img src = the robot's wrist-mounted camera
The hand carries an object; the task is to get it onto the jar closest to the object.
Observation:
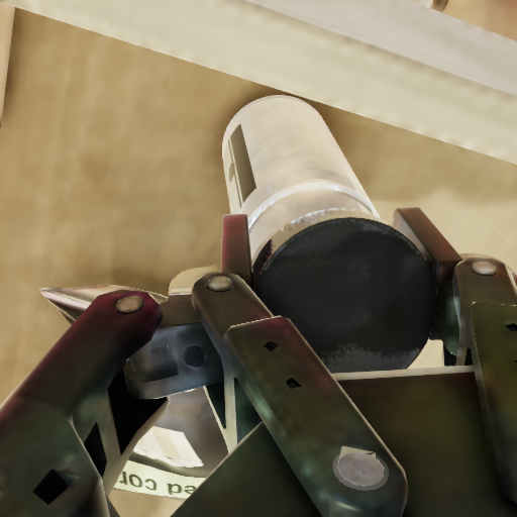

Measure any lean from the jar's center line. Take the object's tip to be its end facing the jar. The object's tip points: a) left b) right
a

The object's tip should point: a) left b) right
b

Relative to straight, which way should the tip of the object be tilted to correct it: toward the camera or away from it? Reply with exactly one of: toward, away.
toward

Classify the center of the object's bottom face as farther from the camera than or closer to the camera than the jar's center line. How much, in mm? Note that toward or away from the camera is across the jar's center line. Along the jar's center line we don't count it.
Closer, 1 mm

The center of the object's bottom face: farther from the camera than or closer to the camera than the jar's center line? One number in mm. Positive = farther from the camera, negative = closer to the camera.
-1

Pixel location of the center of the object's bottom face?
[334, 294]

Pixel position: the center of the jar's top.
[320, 275]

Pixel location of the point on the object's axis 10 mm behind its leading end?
[343, 308]

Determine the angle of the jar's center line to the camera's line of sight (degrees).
37°

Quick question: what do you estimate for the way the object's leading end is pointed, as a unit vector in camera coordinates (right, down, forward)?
[-0.09, -0.26, 0.96]

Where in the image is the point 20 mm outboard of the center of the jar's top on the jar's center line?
[336, 323]

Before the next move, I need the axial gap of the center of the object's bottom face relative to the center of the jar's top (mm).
10 mm

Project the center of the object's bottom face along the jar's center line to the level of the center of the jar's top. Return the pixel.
[326, 272]

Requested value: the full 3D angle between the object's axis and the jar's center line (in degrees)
18°
